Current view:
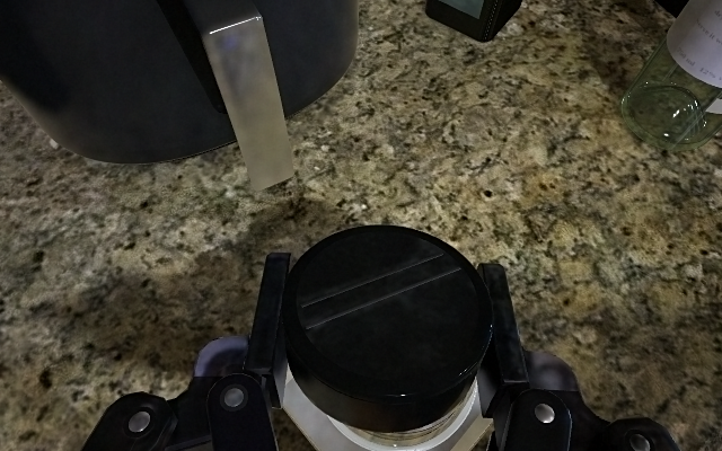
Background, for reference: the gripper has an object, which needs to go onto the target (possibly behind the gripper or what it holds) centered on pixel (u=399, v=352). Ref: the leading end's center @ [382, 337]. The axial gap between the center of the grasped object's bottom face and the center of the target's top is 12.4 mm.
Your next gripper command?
Tilt the object's upper end 17.3° toward the bottom of the picture, pivoting on its leading end. Move the object 0.0060 m right and 0.0012 m toward the bottom of the picture. Then guide it straight on.

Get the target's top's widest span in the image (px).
163 px

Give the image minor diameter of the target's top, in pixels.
155 px

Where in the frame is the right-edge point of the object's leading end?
[477, 339]

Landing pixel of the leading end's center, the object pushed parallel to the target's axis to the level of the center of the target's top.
[380, 348]

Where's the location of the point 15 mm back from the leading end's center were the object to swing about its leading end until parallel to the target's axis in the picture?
[385, 322]

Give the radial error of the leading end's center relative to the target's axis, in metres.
0.0062 m
